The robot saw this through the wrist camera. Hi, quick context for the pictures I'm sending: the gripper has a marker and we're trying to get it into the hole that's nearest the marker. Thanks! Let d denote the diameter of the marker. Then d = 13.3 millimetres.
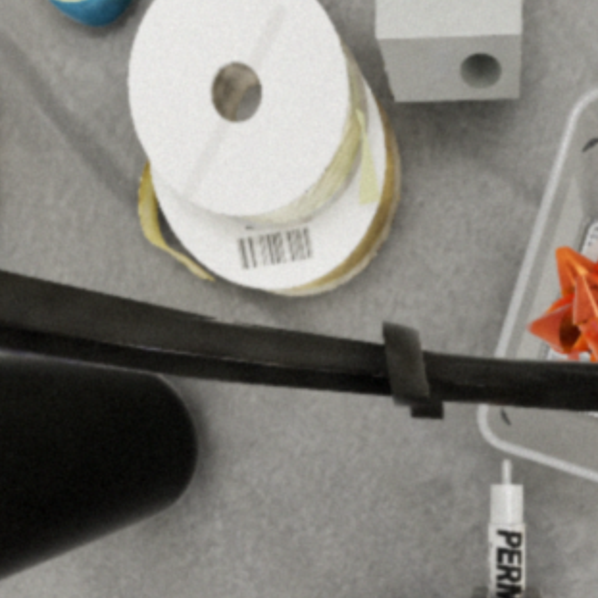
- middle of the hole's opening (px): [480, 71]
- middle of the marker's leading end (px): [507, 459]
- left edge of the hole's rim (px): [459, 72]
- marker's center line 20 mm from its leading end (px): [506, 517]
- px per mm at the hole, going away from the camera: 2.5
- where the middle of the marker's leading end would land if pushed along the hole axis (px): [503, 110]
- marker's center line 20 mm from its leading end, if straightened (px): [507, 517]

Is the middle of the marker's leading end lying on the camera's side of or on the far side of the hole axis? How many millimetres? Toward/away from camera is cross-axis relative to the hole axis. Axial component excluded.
17.3 mm to the far side

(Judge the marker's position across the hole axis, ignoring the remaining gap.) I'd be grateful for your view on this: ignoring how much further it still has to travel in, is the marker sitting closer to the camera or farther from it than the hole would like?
farther

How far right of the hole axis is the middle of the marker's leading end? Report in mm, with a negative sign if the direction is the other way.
+7.8
